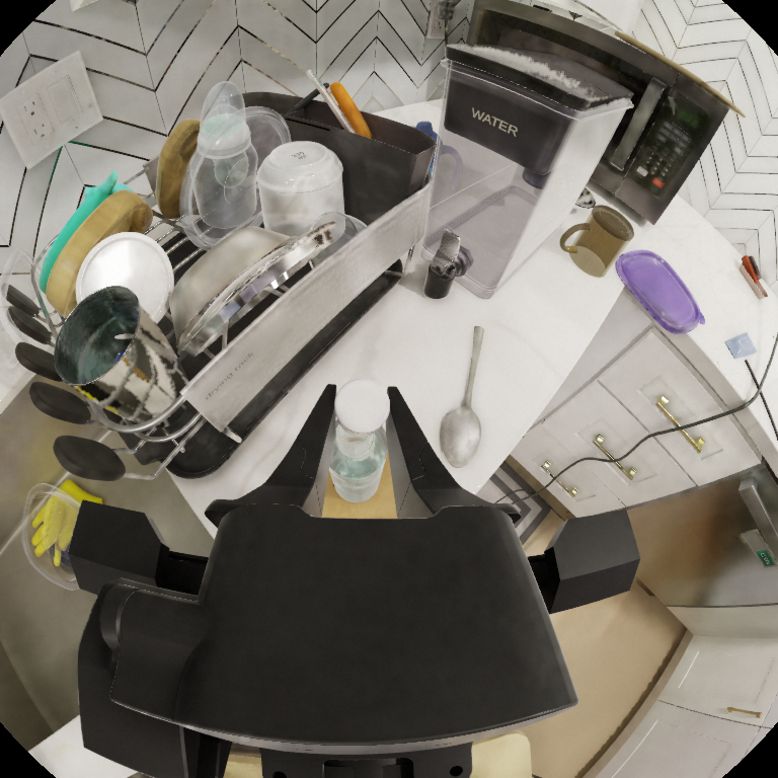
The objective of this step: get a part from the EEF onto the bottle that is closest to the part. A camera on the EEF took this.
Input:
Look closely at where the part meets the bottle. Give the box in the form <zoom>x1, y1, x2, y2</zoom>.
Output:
<zoom>290, 350, 410, 470</zoom>
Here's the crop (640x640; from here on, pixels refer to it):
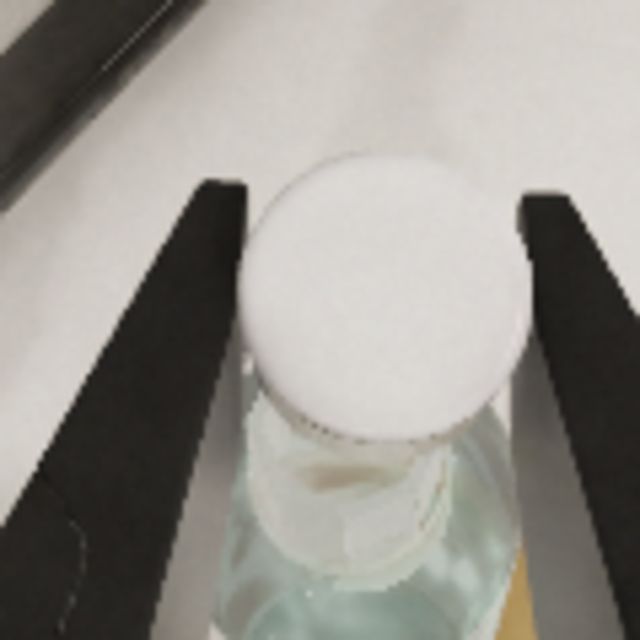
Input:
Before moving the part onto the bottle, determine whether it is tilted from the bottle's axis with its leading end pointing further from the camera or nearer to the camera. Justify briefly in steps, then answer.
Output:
If it were straight, the part would be seen about 22° from end-on
It's seen about 7° from end-on
Its rear end leans 22 - 7 = 15° nearer to the camera, so its leading end points further from the camera
=> further
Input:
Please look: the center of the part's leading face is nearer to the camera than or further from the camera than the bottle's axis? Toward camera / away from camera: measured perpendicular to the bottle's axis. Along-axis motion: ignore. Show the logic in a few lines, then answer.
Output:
Leading end at (380, 327), bottle at (346, 422)
Gap along the axis ≈ 10.4 mm
Pushed straight on, it lands at (379, 370)
Its miss has a component of 52.8 px further from the camera
Scale that way ≈ 10.47 px/mm
Offset = 52.8 / 10.47 = 5.0 mm
=> further
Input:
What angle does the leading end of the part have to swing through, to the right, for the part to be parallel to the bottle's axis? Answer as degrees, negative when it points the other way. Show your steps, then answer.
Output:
Leading end at (380, 327)
20 mm back along its center line: (384, 295)
If it were straight, that would be at (383, 230)
The difference has a component of 1.9 px to the right
At about 13.16 px/mm, that's 1.9 / 13.16 = 0.1 mm
Its rear end leans asin(0.1 / 20) = 0° that way
=> 0
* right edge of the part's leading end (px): (513, 328)
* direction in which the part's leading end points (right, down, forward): [-0.09, 0.18, 0.98]
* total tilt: 15°
